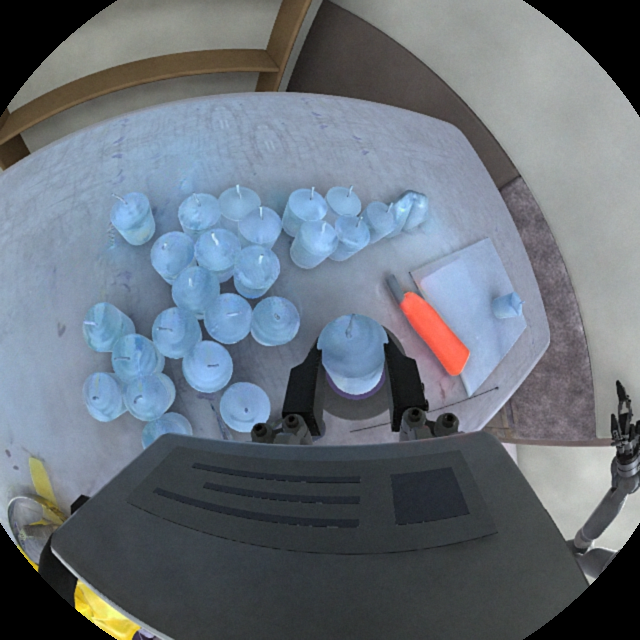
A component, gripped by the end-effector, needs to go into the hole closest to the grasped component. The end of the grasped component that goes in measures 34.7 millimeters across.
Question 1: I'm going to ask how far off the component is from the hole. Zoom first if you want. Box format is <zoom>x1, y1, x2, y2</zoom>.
<zoom>310, 310, 440, 440</zoom>
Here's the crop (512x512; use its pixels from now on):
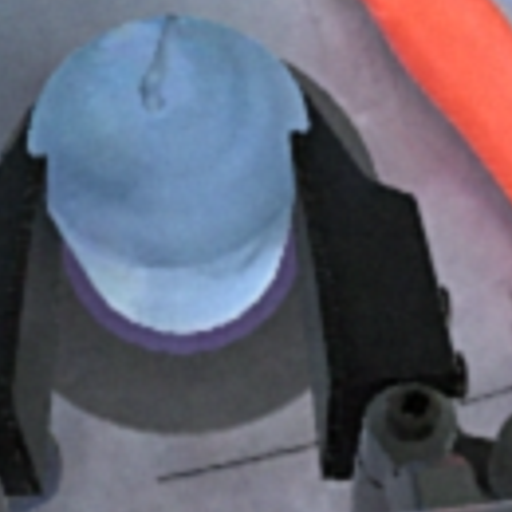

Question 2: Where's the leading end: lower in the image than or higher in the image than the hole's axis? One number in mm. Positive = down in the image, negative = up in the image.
2.6

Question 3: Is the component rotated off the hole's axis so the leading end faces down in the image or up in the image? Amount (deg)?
14° down
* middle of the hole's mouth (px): [181, 230]
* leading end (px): [183, 241]
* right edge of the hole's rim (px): [284, 225]
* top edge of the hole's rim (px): [178, 130]
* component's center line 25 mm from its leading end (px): [174, 179]
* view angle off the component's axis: 21°
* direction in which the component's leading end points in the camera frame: [0.18, 0.54, 0.83]
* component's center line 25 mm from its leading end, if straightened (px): [175, 220]
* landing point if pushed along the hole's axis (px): [185, 245]
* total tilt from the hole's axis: 14°
